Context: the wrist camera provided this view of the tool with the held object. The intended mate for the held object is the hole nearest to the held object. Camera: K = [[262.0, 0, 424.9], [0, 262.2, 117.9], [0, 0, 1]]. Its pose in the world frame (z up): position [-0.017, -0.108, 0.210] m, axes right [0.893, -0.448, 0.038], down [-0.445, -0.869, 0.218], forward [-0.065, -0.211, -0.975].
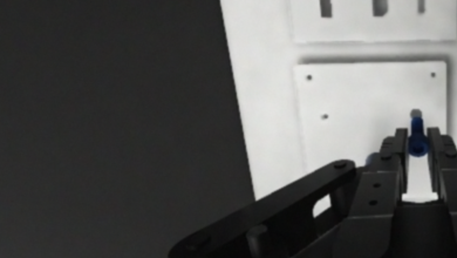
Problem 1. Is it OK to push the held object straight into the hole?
No. Tilt the held object's tail end 23° toward the top of the picture, pivoting on its leading end. Shift the held object 0.5 mm to the left. Then guide it straight in.
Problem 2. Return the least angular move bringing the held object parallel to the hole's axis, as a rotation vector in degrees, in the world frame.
[-21, 10, 0]
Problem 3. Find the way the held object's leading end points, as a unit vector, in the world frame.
[0.16, 0.35, -0.92]
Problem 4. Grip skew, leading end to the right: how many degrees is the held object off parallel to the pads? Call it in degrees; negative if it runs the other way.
0
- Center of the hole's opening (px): [416, 114]
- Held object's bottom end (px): [417, 121]
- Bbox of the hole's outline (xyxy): [410, 108, 422, 120]
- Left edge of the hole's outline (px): [410, 114]
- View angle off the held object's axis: 36°
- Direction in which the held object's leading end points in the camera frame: [-0.05, -0.58, 0.81]
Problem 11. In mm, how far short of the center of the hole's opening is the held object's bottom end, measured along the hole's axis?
Hard to tell from nearly end-on: probably 19 to 40 mm. A side view would settle it.
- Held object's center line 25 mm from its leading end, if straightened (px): [417, 130]
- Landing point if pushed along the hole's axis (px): [416, 114]
